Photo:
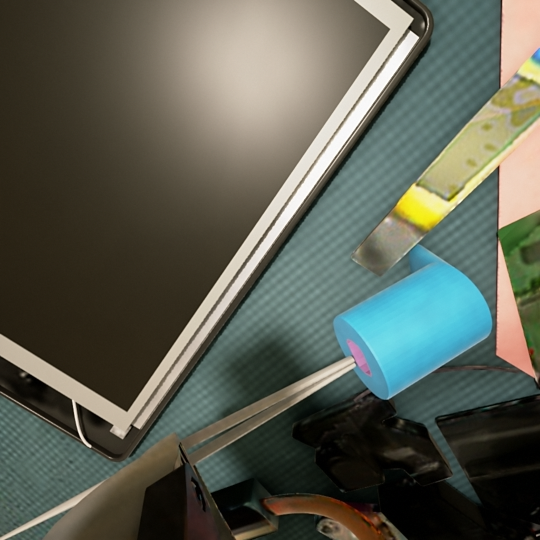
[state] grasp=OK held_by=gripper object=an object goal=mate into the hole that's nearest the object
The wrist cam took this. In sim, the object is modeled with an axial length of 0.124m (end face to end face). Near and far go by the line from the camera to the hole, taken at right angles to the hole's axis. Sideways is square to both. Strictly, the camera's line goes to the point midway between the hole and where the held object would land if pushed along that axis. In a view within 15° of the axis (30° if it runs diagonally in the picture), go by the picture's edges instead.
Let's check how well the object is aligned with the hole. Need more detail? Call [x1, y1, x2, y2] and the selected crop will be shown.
[260, 290, 390, 420]
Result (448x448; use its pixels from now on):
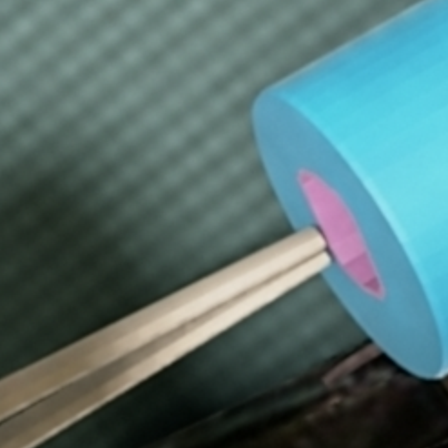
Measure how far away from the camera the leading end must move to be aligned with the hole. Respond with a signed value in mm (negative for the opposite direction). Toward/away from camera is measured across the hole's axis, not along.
-4.8
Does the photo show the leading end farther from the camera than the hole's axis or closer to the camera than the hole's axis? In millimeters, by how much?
farther, 4.8 mm
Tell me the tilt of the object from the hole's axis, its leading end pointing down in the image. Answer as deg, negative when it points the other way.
1.3
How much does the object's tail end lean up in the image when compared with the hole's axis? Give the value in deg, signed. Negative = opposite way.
1.3
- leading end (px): (320, 244)
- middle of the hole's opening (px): (340, 233)
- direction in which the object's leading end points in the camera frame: [0.89, -0.43, 0.18]
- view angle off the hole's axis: 74.5 degrees
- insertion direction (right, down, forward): [0.87, -0.45, 0.18]
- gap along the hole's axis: 0.8 mm
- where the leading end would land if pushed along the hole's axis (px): (328, 240)
